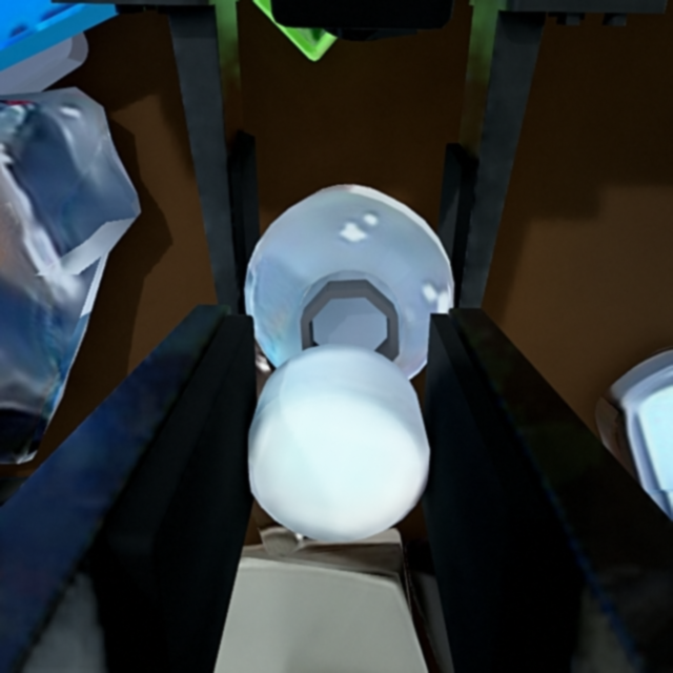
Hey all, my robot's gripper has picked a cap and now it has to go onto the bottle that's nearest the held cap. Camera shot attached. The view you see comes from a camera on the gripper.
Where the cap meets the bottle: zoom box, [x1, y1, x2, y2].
[170, 220, 490, 540]
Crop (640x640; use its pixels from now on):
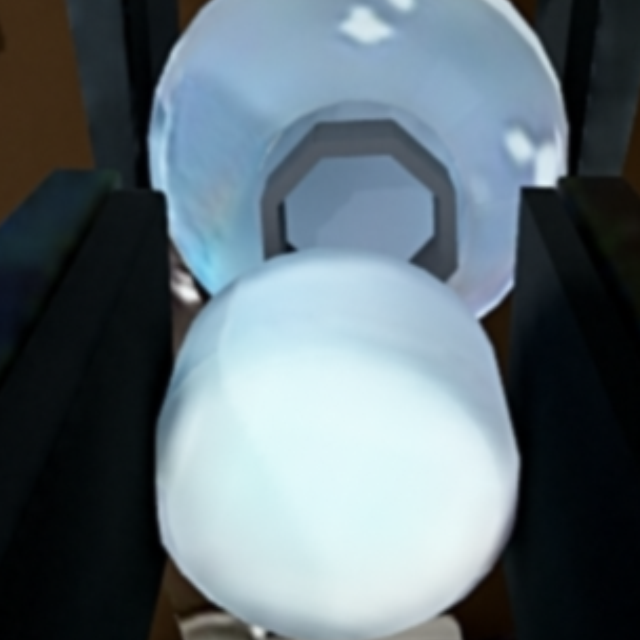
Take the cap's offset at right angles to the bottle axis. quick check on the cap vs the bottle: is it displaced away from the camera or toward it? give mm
away from the camera, 5.6 mm
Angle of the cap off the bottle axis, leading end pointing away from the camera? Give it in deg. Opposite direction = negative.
-4.5
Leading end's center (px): (336, 399)
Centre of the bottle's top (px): (359, 236)
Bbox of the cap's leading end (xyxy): [175, 247, 500, 537]
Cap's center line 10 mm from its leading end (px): (333, 478)
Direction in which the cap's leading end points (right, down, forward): [0.02, -0.34, 0.94]
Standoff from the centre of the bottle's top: 20.5 mm
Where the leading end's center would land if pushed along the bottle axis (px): (338, 301)
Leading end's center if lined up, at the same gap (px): (363, 319)
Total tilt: 4.5°
